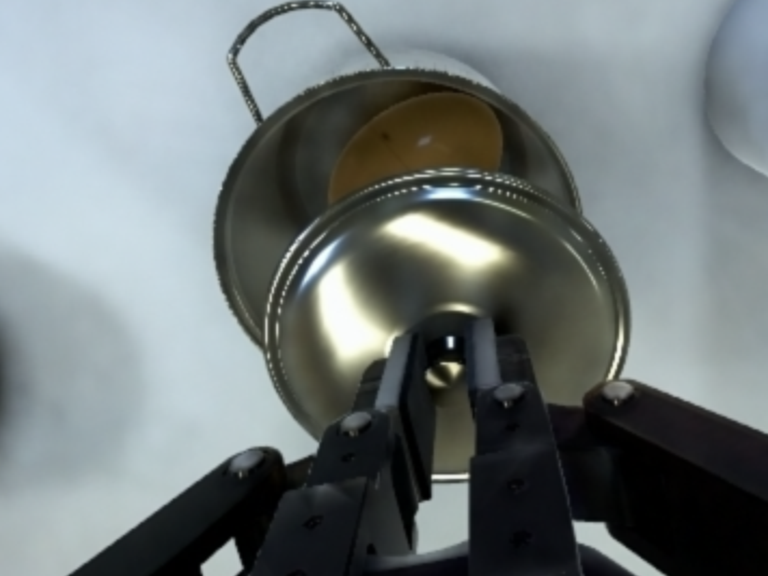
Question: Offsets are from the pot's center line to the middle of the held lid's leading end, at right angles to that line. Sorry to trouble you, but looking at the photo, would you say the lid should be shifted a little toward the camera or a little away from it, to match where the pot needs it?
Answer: toward

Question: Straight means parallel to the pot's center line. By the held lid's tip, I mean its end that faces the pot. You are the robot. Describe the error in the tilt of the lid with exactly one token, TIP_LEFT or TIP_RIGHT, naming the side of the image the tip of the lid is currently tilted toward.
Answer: TIP_RIGHT

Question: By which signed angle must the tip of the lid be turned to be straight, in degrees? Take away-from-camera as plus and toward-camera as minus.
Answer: +2°

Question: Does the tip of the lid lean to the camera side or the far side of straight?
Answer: It leans to the camera side, by 2°.

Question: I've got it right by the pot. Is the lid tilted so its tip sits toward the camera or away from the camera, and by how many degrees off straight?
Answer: Tip toward the camera, 2°

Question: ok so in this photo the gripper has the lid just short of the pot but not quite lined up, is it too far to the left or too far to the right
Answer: too far to the right

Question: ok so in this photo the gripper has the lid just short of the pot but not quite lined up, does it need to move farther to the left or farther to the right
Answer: farther to the left
